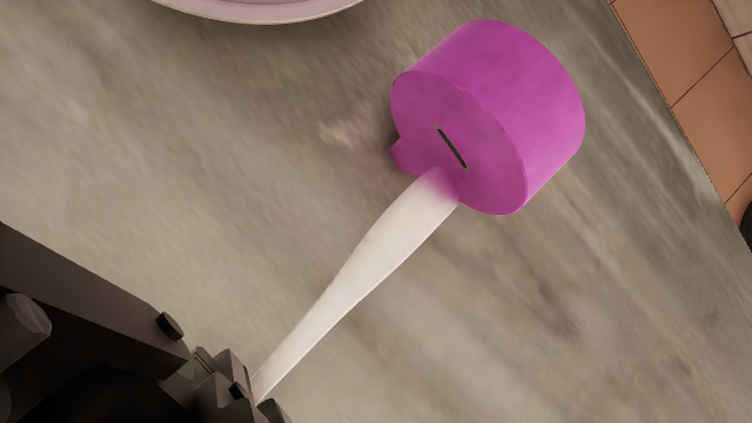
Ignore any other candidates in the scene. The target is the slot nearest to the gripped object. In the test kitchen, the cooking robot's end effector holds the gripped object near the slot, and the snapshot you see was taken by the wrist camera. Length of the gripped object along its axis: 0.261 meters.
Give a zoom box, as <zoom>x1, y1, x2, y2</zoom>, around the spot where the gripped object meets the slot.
<zoom>340, 120, 550, 330</zoom>
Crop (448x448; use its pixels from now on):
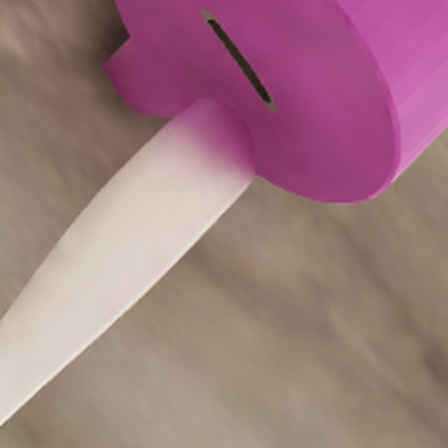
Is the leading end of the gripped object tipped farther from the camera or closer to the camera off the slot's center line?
farther
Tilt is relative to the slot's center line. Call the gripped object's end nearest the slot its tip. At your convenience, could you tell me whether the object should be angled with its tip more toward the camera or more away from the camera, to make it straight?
Toward
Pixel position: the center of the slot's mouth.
[240, 60]
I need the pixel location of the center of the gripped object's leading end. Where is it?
[241, 120]
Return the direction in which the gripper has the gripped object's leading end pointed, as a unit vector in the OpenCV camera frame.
[0.60, -0.61, 0.52]
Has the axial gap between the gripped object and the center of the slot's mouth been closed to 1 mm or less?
no
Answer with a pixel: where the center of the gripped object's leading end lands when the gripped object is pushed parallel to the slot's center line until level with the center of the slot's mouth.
[271, 92]
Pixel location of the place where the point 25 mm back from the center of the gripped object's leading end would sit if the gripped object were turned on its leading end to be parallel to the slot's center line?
[133, 220]
